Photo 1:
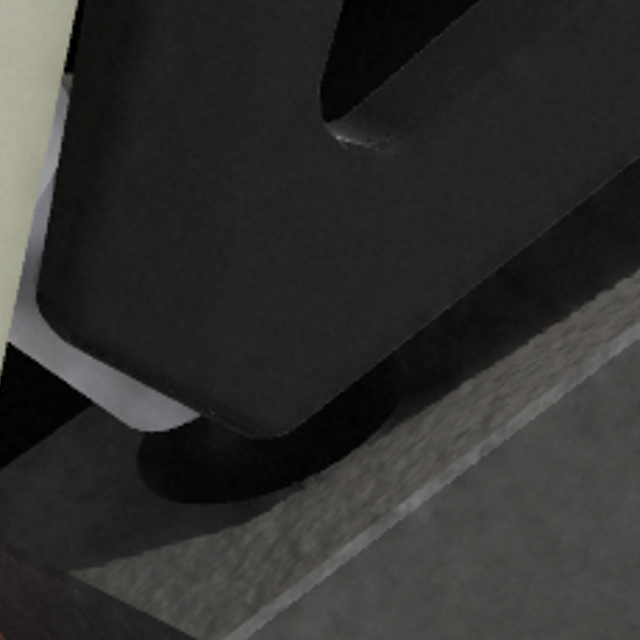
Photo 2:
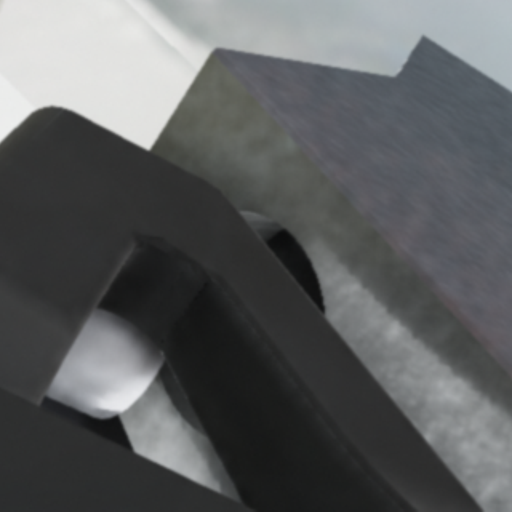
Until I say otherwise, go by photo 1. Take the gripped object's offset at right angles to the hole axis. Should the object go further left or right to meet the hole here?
right
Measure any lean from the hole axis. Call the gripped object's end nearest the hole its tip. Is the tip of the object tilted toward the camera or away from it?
away
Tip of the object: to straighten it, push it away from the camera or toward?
Toward
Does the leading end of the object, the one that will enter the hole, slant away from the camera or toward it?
away
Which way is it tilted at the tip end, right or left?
right
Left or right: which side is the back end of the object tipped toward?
Left
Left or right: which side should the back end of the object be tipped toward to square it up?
Right
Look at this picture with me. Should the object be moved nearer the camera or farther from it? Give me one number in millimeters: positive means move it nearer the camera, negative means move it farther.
-2 mm
